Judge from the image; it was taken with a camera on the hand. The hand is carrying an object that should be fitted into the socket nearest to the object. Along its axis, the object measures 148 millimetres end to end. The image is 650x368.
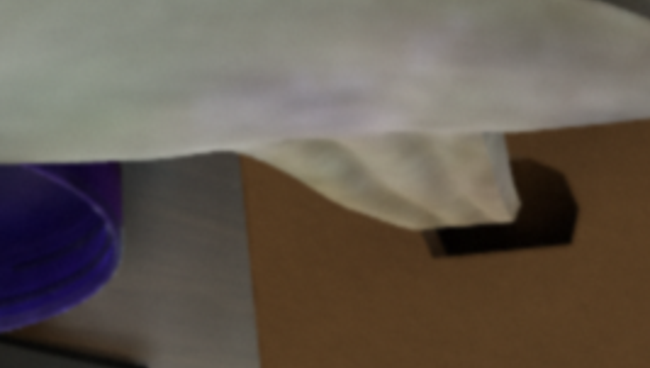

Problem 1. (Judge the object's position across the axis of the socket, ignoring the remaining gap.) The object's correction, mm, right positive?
1.6 mm
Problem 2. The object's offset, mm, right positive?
-1.6 mm
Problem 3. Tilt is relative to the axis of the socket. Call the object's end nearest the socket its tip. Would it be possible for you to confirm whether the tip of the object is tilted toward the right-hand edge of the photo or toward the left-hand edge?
It is tilted toward the left-hand edge.
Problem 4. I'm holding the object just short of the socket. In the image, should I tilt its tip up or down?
Up
